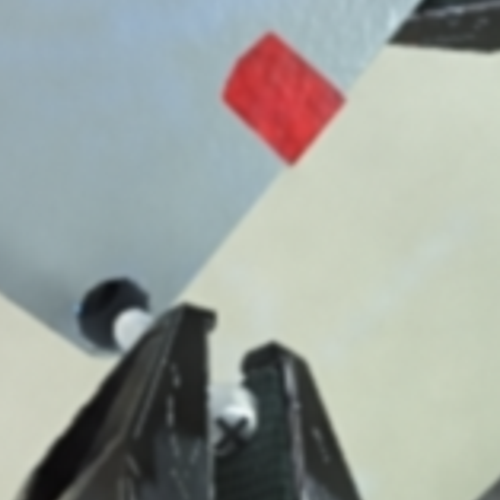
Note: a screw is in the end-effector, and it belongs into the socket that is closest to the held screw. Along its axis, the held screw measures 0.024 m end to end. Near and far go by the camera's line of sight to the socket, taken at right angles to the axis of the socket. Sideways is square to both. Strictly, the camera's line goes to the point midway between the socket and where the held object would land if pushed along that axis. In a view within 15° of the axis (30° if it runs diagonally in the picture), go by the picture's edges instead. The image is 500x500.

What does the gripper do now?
Move the screw 2 mm further from the camera. Then push it straight in.
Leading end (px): [130, 325]
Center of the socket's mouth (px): [113, 314]
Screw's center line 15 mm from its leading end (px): [189, 388]
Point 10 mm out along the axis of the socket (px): [149, 351]
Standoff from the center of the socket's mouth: 6 mm
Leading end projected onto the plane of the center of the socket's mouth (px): [107, 302]
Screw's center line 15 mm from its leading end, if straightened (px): [190, 387]
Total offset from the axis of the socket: 2 mm
